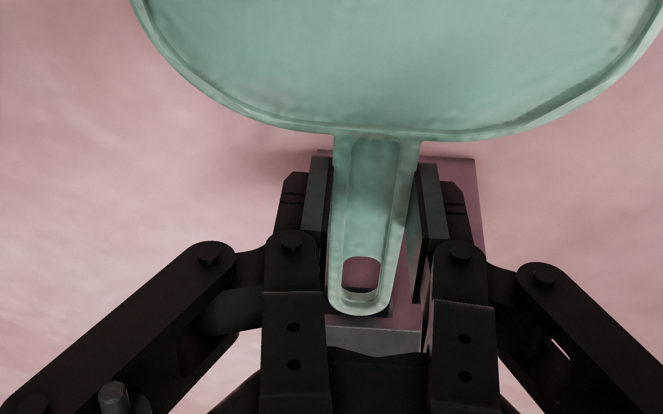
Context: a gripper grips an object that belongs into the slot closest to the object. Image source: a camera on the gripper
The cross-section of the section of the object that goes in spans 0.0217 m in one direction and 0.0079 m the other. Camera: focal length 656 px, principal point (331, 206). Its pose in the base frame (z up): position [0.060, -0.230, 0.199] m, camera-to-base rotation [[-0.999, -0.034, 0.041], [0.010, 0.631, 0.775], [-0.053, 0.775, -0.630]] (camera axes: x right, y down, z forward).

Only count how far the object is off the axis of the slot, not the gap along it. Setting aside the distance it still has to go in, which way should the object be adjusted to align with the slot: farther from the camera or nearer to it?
Farther

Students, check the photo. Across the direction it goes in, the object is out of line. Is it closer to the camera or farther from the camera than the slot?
Closer

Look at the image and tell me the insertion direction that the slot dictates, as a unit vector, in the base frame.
[0.04, 1.00, 0.00]

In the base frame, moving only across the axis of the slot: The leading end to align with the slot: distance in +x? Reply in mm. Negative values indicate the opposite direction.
0
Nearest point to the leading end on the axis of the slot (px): (357, 296)

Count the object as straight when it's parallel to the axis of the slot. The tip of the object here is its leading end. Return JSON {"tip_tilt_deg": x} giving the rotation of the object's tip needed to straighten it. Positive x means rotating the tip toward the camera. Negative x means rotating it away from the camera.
{"tip_tilt_deg": -7}

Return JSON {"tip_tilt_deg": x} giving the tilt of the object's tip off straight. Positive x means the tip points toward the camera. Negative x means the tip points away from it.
{"tip_tilt_deg": 7}
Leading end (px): (356, 308)

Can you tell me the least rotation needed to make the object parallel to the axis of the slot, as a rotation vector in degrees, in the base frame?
[-7, 0, 0]
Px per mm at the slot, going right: 2.8
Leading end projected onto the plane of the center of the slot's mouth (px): (356, 312)
